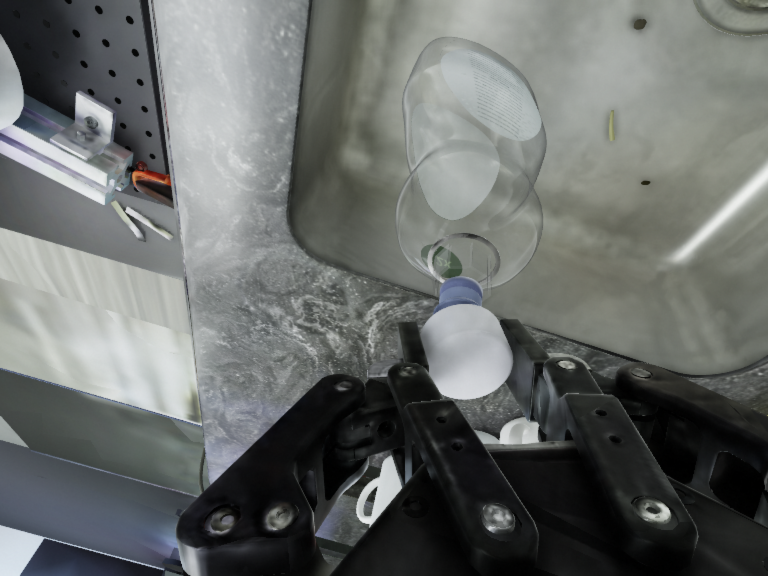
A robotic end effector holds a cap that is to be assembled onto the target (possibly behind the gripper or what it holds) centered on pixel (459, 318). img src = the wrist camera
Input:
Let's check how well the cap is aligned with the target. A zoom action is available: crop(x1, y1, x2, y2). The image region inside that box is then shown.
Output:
crop(390, 270, 520, 400)
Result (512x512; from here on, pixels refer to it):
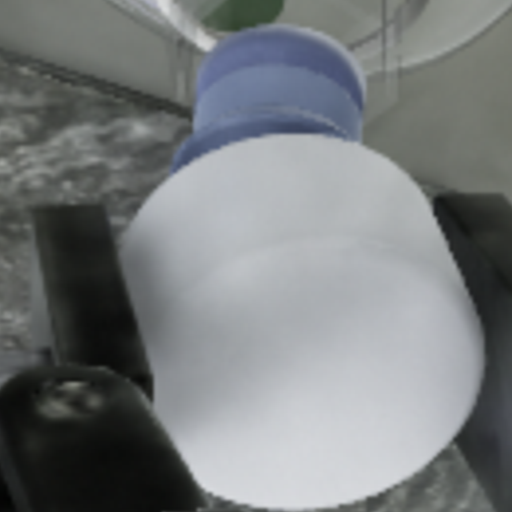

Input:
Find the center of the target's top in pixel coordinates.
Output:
[272, 191]

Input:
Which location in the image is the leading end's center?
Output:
[276, 269]

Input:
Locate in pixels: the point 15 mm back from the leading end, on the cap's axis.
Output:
[308, 368]

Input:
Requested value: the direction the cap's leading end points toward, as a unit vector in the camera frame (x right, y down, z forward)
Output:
[-0.04, -0.50, 0.87]

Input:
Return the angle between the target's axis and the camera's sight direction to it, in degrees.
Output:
48 deg

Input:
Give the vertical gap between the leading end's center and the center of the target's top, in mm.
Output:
6.3 mm

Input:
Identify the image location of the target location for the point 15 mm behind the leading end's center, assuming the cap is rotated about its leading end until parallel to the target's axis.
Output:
[268, 396]

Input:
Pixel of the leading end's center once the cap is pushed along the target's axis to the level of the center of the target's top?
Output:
[280, 221]

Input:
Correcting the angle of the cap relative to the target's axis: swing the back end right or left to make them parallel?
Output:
Left

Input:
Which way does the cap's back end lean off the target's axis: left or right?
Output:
Right

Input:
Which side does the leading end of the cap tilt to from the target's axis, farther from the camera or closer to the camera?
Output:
Farther

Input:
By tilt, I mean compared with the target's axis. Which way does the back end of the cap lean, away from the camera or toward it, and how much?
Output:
Toward the camera, 15 degrees.

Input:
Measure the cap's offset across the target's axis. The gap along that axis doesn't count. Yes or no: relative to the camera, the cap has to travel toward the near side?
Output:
Yes

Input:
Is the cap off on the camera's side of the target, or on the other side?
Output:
the other side
